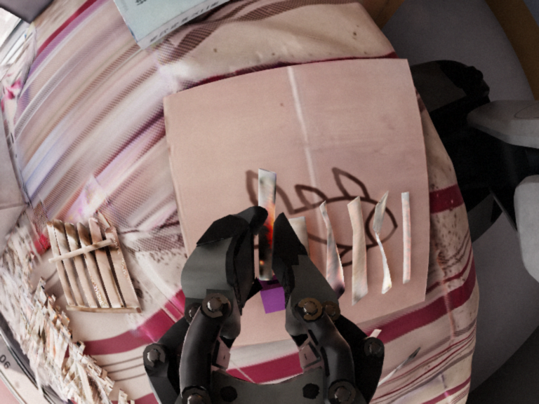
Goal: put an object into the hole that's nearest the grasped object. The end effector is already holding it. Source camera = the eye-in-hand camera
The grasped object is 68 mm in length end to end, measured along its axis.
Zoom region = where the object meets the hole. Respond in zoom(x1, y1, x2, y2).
zoom(220, 210, 320, 310)
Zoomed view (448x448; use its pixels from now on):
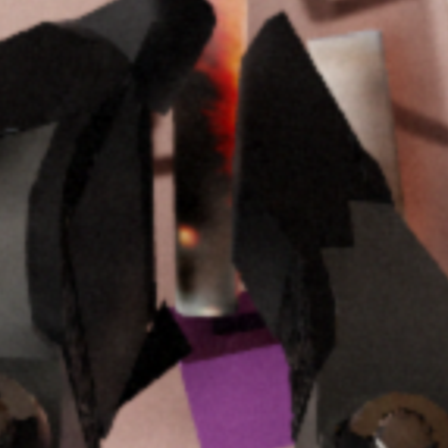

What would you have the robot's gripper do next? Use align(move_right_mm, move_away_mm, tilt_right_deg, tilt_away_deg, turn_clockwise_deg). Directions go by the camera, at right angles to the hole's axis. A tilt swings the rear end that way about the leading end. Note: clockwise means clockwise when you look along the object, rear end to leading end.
align(4.1, -1.6, -10, -4, 0)

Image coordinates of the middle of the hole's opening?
(240, 323)

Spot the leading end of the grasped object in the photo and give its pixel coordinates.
(207, 312)

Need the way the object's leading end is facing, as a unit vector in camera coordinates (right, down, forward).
[-0.02, 0.92, 0.38]

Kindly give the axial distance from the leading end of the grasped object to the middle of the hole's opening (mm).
1.8 mm

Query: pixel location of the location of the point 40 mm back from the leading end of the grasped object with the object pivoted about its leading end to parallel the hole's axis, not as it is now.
(157, 70)

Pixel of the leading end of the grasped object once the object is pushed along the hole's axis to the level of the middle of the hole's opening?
(209, 320)
